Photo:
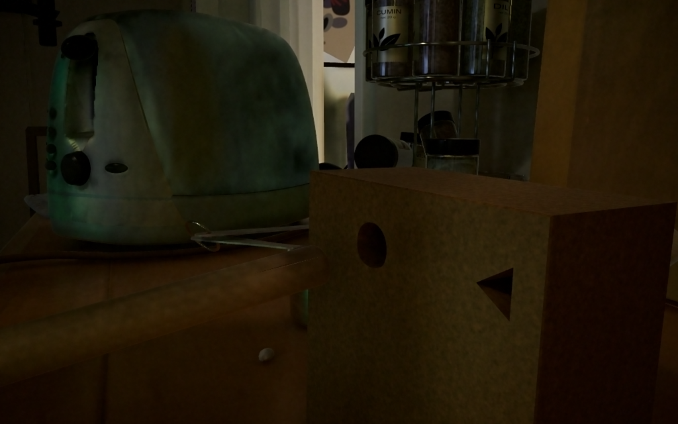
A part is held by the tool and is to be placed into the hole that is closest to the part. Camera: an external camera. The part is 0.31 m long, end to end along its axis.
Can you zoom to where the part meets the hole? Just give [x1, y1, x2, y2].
[200, 120, 450, 370]
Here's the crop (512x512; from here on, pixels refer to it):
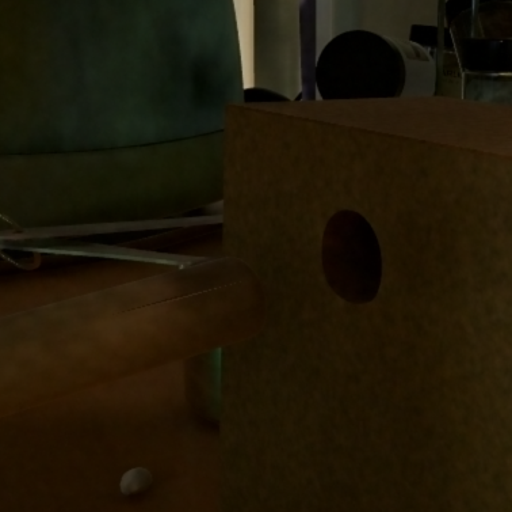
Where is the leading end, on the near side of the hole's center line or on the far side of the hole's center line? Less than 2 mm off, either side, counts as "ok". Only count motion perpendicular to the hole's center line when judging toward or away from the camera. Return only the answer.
ok
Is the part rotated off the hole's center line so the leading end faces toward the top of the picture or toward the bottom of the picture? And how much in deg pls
Up, 7°
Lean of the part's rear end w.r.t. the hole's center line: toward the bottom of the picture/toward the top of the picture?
Down
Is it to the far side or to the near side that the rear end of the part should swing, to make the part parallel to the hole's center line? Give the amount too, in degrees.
Near side, 2°
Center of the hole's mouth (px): [350, 259]
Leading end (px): [253, 294]
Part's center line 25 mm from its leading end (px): [67, 347]
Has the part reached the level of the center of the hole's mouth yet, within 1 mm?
No
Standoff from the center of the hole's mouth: 15.0 mm
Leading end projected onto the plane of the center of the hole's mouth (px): [351, 281]
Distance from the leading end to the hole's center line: 3.0 mm
